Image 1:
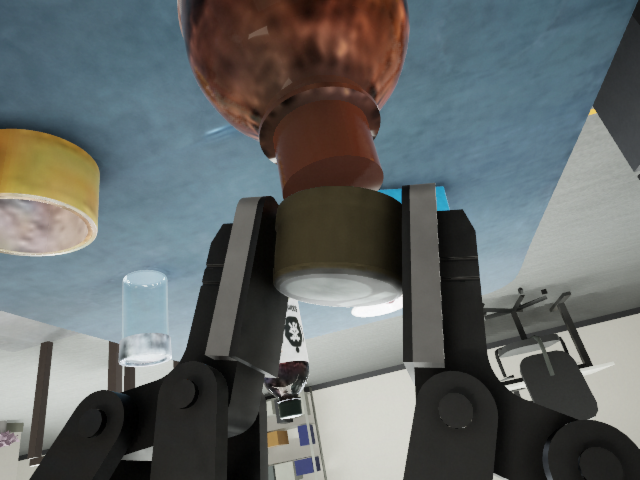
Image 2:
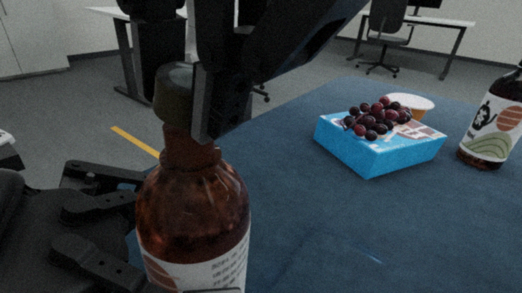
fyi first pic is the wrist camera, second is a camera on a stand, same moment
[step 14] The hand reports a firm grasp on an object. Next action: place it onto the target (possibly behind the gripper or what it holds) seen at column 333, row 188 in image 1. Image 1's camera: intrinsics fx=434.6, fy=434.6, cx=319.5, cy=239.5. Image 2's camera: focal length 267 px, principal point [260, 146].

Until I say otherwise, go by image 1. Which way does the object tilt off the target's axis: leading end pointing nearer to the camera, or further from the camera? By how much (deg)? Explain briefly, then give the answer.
If it were straight, the object would be seen about 62° from end-on
It's seen about 64° from end-on
Its rear end leans 64 - 62 = 2° further from the camera, so its leading end points nearer to the camera
Answer: 2° nearer
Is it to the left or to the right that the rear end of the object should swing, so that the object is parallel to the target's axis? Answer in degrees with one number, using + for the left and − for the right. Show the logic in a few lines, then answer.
Leading end at [342, 217]
10 mm back along its center line: [340, 257]
If it were straight, that would be at [351, 255]
The difference has a component of 11.2 px to the left
At about 4.44 px/mm, that's 11.2 / 4.44 = 2.5 mm
Its rear end leans asin(2.5 / 10) = 14° that way, so its leading end points to the right
Answer: -14
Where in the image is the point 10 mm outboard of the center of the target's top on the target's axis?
[341, 223]
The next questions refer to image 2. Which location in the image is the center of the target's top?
[188, 125]
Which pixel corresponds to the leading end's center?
[187, 109]
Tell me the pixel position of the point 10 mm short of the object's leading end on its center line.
[189, 91]
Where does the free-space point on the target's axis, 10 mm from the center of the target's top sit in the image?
[187, 106]
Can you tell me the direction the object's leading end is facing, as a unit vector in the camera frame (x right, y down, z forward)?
[-0.27, 0.73, 0.62]
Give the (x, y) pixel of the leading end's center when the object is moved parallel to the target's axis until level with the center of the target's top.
[188, 125]
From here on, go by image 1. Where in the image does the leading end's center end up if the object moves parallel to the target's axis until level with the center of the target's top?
[334, 188]
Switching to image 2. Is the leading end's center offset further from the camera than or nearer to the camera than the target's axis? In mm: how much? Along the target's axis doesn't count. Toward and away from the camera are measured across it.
0.3 mm further
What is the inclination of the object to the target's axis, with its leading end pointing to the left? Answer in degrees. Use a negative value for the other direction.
9
